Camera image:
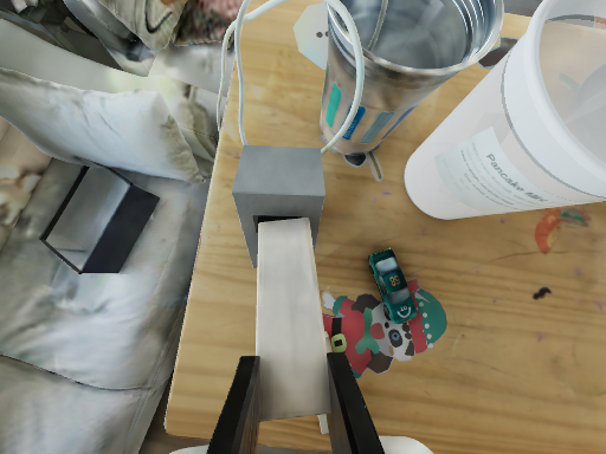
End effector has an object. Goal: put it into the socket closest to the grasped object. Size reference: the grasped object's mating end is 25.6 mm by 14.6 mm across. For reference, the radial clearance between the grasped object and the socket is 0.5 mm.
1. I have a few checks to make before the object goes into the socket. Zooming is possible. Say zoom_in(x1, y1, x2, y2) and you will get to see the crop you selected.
zoom_in(140, 134, 460, 454)
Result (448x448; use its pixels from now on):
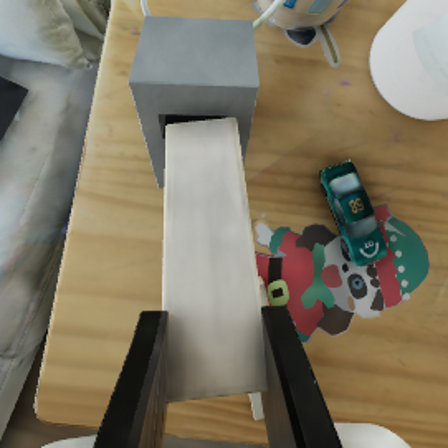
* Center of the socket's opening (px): (193, 127)
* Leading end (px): (203, 131)
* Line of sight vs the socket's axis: 52.6°
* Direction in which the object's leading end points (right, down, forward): [-0.09, -0.83, 0.55]
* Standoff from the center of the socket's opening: 3.6 mm
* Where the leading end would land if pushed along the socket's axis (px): (203, 123)
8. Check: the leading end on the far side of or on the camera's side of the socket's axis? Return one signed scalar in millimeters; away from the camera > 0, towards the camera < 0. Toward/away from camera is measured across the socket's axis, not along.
-3.1
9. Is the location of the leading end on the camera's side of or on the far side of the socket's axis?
Camera's side
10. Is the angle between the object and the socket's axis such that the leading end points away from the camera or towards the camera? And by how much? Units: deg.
Towards, 2.9°
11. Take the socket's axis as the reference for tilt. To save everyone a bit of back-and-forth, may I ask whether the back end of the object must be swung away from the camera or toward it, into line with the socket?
Toward
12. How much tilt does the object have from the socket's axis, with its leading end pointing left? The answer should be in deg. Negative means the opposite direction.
5.1
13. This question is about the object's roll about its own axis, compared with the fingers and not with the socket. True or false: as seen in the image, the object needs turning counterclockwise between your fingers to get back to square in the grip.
False
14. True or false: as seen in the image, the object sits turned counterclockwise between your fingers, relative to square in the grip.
True
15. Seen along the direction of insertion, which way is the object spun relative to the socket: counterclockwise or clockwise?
It's spun counterclockwise.
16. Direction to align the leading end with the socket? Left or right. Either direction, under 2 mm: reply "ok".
Left
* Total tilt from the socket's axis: 5.9°
